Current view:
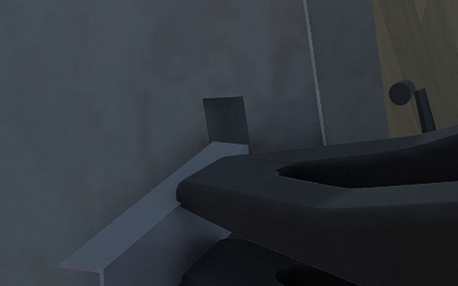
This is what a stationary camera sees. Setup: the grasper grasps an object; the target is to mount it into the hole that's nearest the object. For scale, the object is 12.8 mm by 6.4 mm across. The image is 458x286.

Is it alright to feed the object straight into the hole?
Not yet. Twist the object 8° anticlockwise, as seen from its back end. Shift the object 1.9 mm to the left and 6.2 mm toward the top of the picture. Then slide it straight in.
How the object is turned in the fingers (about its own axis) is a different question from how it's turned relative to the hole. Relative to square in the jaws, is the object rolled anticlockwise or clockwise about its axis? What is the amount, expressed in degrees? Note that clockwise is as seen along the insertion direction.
Anticlockwise, 1°
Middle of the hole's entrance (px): (228, 135)
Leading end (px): (231, 178)
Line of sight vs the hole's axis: 29°
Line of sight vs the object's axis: 31°
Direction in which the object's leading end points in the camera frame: [0.21, -0.22, 0.95]
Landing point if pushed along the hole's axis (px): (240, 169)
